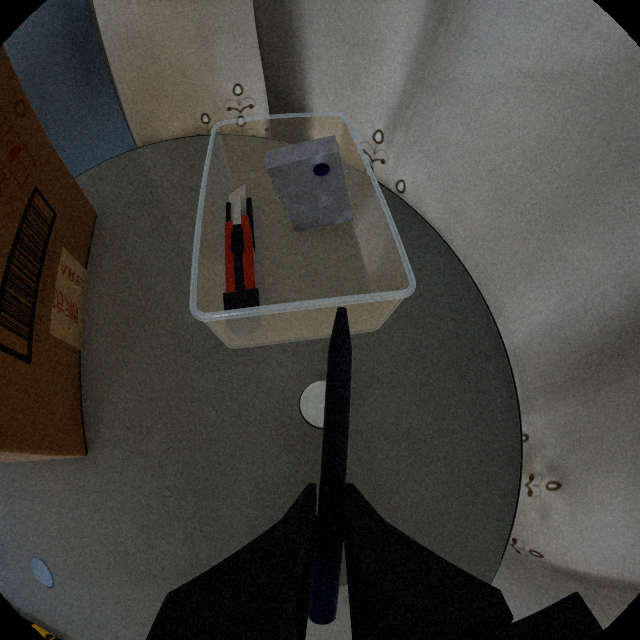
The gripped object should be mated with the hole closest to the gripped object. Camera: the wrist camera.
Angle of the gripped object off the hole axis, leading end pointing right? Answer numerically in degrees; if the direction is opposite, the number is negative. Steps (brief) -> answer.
Leading end at (341, 306)
50 mm back along its center line: (336, 428)
If it were straight, that would be at (357, 427)
The difference has a component of 21.1 px left
At about 2.66 px/mm, that's 21.1 / 2.66 = 7.9 mm
Its back end leans asin(7.9 / 50) = 9° that way, so its leading end points right
Answer: 9
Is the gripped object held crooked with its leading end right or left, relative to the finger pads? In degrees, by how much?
3° right
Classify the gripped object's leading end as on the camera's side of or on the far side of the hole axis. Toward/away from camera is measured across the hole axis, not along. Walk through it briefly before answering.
Leading end at (341, 306), hole at (321, 169)
Gap along the axis ≈ 88.6 mm
Pushed straight in, it lands at (321, 171)
Its miss has a component of 2.1 px away from the camera
Scale that way ≈ 1.28 px/mm
Offset = 2.1 / 1.28 = 1.6 mm
Answer: far side
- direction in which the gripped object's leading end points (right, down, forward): [0.06, -0.93, 0.36]
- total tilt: 9°
